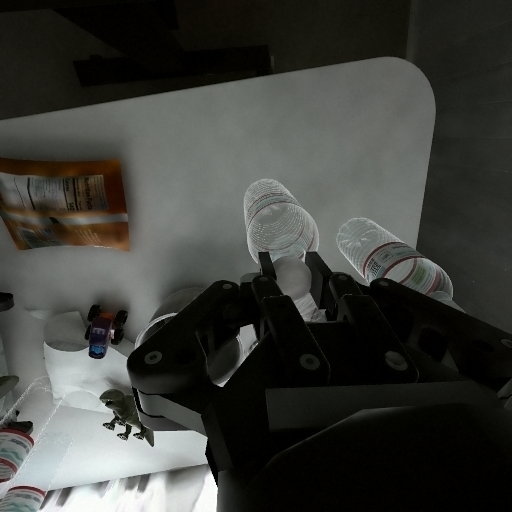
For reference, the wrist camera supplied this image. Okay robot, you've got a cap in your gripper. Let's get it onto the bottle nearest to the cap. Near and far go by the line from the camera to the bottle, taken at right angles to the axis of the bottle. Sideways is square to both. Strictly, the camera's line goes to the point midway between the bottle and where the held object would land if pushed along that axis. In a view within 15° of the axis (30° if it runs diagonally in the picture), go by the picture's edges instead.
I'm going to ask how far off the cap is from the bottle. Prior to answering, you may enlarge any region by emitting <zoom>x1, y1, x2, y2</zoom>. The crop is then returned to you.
<zoom>230, 220, 330, 320</zoom>
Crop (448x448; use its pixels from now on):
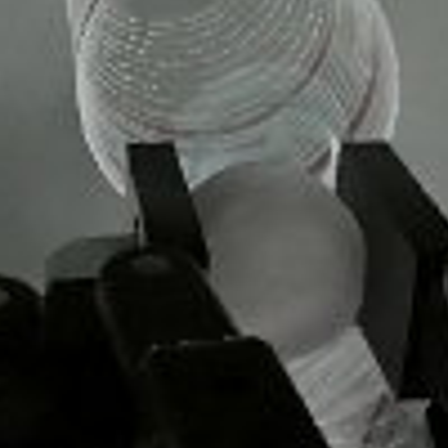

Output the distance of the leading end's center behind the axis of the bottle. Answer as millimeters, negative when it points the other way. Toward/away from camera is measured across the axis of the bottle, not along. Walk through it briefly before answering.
Leading end at [259, 251], bottle at [272, 171]
Gap along the axis ≈ 26.6 mm
Pushed straight on, it lands at [229, 169]
Its miss has a component of 17.3 px toward the viewer
Scale that way ≈ 5.21 px/mm
Offset = 17.3 / 5.21 = 3.3 mm
Answer: -3.3

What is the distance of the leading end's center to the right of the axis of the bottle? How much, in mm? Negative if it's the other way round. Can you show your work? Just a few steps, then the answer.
Leading end at [259, 251], bottle at [272, 171]
Gap along the axis ≈ 26.6 mm
Pushed straight on, it lands at [229, 169]
Its miss has a component of 38.7 px to the left
Scale that way ≈ 5.99 px/mm
Offset = 38.7 / 5.99 = 6.5 mm
Answer: -6.5

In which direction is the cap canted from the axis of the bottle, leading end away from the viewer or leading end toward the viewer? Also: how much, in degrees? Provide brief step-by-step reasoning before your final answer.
If it were straight, the cap would be seen about 33° from end-on
It's seen about 22° from end-on
Its rear end leans 33 - 22 = 11° toward the viewer, so its leading end points away from the viewer
Answer: Away, 11 deg

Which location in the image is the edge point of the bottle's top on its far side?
[298, 237]

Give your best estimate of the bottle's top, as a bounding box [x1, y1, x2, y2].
[190, 95, 354, 242]

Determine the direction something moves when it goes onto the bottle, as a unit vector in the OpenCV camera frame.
[-0.08, -0.44, 0.89]

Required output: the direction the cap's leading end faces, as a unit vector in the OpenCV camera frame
[-0.07, -0.24, 0.97]
